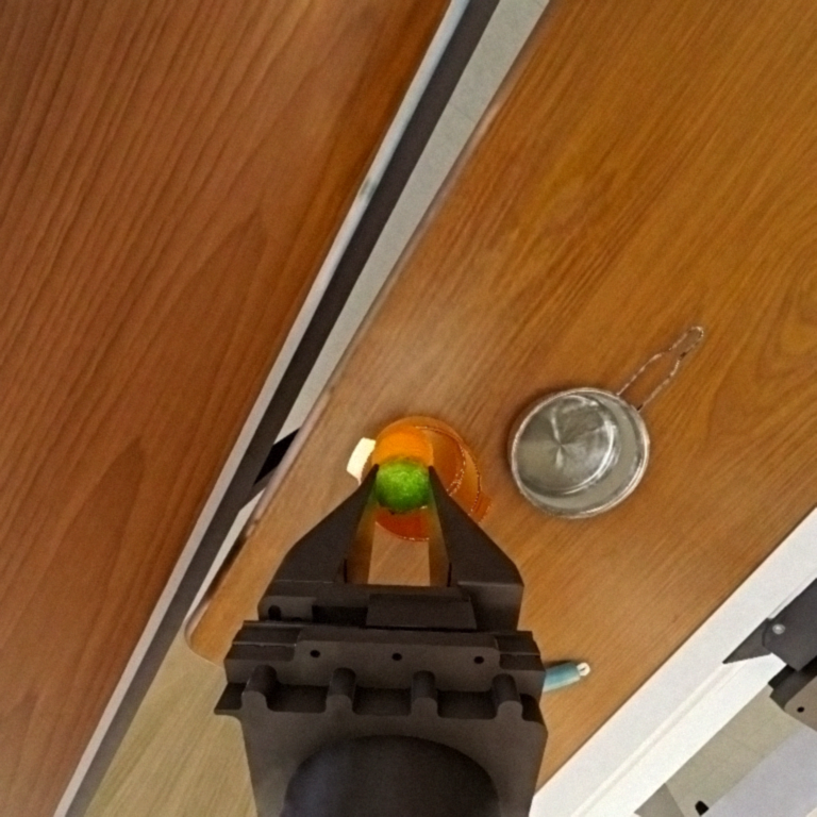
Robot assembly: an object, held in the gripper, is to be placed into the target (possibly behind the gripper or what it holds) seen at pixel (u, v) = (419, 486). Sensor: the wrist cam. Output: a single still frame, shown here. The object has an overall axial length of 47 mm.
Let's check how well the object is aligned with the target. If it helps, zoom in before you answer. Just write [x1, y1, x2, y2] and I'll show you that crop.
[230, 240, 530, 540]
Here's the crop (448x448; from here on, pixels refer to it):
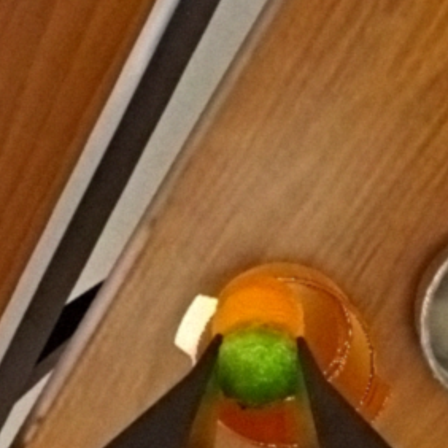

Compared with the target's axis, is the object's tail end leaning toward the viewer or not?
no

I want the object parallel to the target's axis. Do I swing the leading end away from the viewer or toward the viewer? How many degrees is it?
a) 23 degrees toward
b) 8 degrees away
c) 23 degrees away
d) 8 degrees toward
b

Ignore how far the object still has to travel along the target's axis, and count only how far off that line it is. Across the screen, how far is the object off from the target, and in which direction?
10.7 mm to the left

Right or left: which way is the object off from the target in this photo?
It's off to the left.

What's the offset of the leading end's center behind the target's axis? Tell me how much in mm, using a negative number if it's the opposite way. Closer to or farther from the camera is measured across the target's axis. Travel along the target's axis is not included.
-26.4

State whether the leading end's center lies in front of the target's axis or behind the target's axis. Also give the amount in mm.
in front, 26.4 mm
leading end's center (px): [259, 314]
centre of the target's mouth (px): [283, 366]
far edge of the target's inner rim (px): [283, 445]
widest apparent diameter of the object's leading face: 88 px
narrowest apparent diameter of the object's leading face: 78 px
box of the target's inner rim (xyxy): [196, 282, 370, 445]
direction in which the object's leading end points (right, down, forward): [0.01, -0.31, 0.95]
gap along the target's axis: 4.8 mm
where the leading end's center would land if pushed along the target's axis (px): [259, 310]
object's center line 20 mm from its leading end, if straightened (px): [257, 331]
